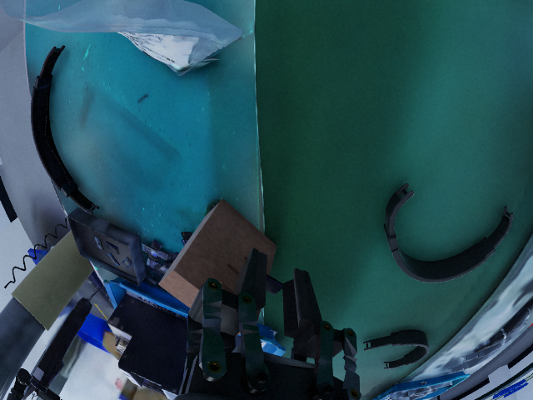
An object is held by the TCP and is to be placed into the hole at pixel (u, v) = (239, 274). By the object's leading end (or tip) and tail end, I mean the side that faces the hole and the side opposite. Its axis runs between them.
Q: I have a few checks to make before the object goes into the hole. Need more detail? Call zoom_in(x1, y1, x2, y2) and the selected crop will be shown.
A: zoom_in(210, 250, 310, 350)
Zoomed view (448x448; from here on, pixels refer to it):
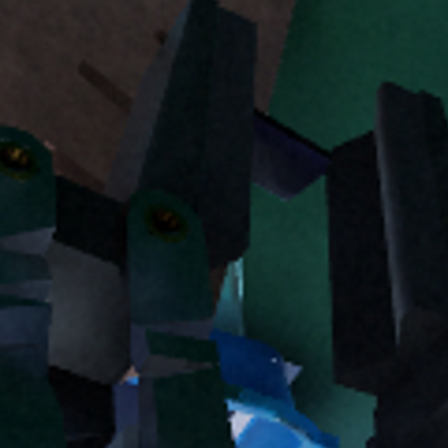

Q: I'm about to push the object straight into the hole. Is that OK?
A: No. Tilt the object's tail end 9° toward the bottom of the picture, pivoting on its leading end. Move the object 19.9 mm toward the top of the picture and 5.9 mm away from the viewer. Then push it straight in.

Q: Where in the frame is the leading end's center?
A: (229, 167)

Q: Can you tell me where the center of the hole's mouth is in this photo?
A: (132, 108)

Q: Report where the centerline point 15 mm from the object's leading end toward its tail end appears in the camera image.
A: (277, 127)

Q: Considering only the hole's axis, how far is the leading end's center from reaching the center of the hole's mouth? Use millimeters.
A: 19.7 mm

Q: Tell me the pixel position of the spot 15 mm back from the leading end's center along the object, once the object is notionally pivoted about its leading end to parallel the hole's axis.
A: (284, 137)

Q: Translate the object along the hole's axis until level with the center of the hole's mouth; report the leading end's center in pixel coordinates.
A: (164, 201)
